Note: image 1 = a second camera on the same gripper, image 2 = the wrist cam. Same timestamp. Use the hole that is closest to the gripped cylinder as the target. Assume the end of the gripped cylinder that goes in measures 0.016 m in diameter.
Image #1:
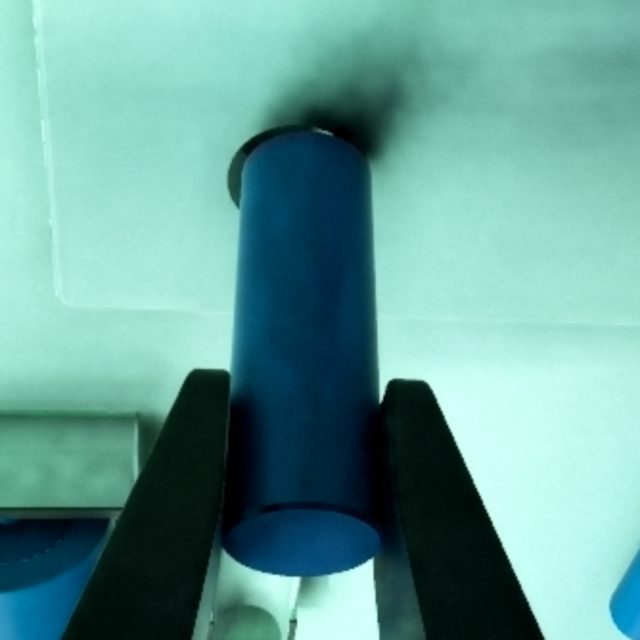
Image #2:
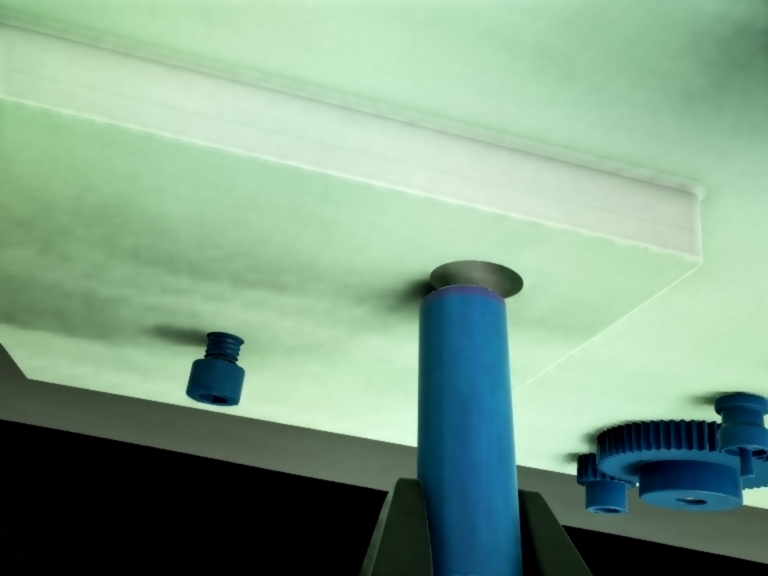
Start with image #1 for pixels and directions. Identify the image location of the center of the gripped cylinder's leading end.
[307, 176]

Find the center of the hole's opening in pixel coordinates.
[294, 180]

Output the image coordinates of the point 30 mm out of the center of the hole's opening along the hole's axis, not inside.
[308, 350]

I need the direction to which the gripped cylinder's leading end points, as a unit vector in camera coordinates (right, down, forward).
[-0.03, -0.79, 0.61]

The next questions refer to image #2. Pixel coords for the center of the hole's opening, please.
[475, 282]

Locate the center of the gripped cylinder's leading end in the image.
[462, 306]

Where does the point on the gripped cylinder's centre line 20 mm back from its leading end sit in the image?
[464, 407]

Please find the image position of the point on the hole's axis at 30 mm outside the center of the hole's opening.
[463, 445]

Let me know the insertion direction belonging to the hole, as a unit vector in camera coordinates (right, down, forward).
[0.12, -0.90, 0.42]

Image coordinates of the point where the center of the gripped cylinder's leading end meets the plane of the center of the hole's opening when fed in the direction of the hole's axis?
[463, 288]

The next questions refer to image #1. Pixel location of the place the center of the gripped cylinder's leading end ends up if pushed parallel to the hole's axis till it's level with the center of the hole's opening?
[305, 158]

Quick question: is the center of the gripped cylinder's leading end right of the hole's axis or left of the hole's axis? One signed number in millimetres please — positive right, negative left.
1.7

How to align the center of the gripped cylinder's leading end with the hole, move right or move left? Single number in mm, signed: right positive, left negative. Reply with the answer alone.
-1.7

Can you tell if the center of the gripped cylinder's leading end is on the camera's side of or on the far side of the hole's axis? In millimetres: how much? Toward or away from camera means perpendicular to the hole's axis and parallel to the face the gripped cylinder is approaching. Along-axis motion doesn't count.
3.3 mm to the camera's side

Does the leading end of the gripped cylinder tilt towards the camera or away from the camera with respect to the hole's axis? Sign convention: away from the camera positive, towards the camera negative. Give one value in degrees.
-7.7

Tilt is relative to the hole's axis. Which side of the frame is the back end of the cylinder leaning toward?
Left

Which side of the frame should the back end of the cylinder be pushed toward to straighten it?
Right

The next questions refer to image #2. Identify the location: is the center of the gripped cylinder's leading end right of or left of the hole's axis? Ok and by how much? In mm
2.1 mm left
